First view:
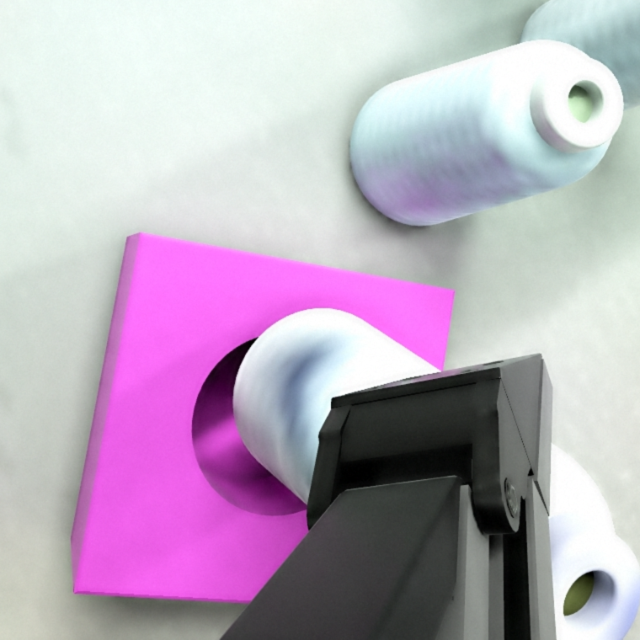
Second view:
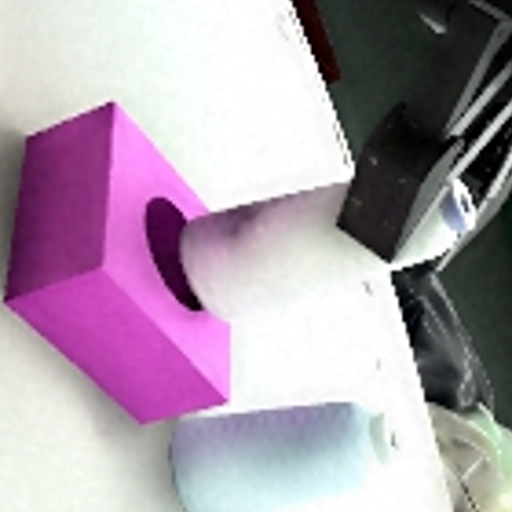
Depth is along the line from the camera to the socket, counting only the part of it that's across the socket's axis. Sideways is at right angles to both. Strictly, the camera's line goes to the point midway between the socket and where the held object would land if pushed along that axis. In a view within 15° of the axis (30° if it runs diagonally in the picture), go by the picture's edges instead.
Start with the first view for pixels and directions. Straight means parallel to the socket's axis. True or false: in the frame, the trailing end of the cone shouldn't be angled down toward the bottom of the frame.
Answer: True
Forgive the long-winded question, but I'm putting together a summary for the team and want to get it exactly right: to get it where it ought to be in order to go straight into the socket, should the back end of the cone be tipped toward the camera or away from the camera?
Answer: Toward
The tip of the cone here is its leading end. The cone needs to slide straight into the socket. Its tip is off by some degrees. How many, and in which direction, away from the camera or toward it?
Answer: 6.6 degrees, toward the camera.
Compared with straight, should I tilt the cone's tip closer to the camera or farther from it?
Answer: Farther from the camera.
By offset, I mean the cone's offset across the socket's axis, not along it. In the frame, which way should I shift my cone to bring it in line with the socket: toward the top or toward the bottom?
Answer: bottom
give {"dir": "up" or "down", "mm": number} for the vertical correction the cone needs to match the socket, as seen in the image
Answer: {"dir": "down", "mm": 12.6}
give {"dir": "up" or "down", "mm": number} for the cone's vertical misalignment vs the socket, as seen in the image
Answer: {"dir": "up", "mm": 12.6}
